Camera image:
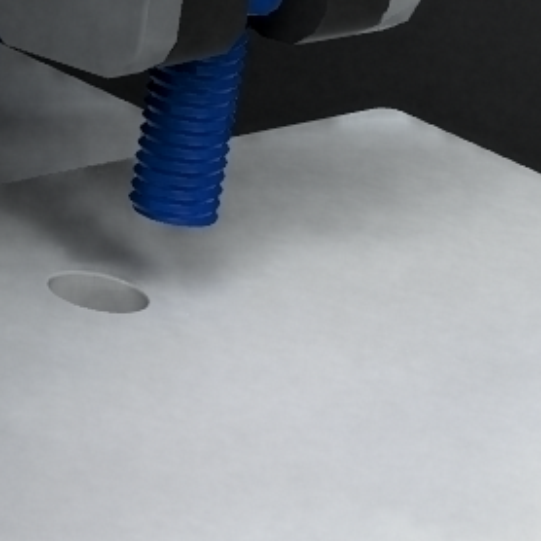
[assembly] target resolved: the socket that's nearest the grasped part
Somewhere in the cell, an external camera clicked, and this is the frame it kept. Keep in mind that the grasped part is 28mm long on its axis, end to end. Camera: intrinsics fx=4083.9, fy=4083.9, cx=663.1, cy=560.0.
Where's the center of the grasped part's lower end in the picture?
[172, 211]
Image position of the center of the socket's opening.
[98, 291]
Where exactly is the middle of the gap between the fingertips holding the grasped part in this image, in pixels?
[200, 49]
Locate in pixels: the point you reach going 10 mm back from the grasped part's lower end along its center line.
[190, 104]
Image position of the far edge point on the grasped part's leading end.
[175, 197]
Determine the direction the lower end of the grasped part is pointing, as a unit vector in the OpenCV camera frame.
[-0.20, 0.91, 0.36]
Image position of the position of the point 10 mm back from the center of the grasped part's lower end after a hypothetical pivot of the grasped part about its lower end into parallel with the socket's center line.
[194, 106]
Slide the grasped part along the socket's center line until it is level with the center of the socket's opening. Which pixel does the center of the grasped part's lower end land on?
[154, 297]
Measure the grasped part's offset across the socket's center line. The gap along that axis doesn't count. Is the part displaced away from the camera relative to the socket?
Yes
